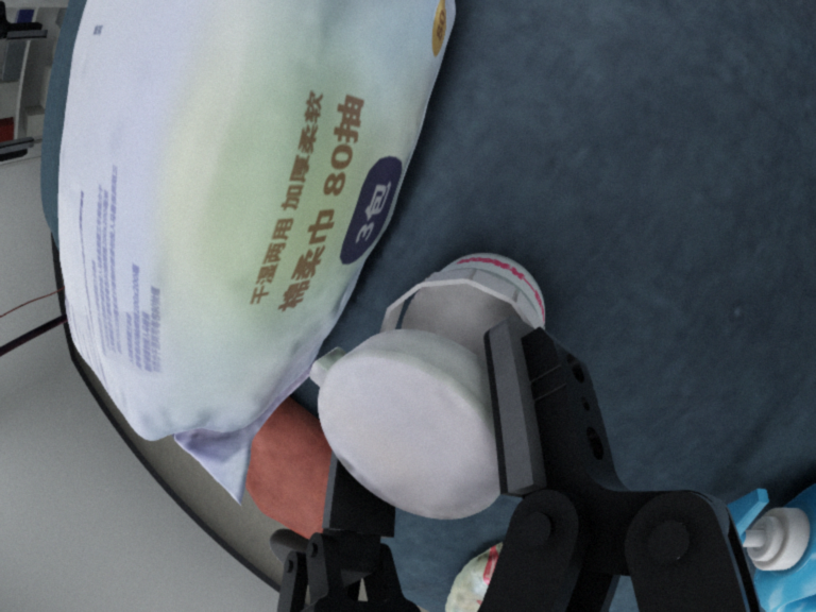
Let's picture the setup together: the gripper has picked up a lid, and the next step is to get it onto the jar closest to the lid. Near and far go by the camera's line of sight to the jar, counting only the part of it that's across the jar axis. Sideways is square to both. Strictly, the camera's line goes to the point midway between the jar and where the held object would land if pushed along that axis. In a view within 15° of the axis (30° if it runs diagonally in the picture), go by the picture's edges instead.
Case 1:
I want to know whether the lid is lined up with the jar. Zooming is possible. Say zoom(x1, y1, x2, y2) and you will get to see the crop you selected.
zoom(300, 230, 630, 560)
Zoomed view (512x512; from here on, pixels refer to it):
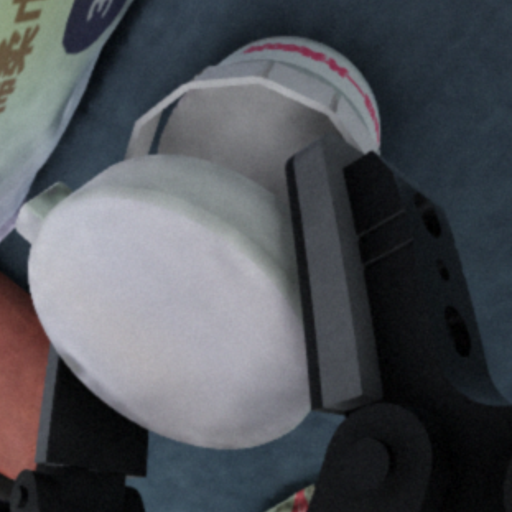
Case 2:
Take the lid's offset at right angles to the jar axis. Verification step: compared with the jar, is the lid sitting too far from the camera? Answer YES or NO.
YES
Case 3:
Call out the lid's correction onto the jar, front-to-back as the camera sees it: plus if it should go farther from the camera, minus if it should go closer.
-10.3 mm
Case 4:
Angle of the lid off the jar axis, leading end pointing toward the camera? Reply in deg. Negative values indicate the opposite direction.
+3
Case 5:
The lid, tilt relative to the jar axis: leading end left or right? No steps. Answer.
Right
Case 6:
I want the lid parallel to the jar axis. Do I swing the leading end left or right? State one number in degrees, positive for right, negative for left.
-5
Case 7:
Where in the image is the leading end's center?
[194, 292]
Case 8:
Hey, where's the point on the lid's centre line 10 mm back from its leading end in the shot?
[167, 327]
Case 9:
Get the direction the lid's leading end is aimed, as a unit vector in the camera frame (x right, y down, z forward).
[0.48, -0.34, 0.81]
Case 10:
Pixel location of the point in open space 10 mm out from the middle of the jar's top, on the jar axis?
[227, 236]
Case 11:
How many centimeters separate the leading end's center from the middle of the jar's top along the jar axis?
1.51 cm
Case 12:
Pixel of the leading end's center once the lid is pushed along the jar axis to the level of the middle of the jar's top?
[221, 247]
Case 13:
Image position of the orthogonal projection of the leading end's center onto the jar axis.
[218, 252]
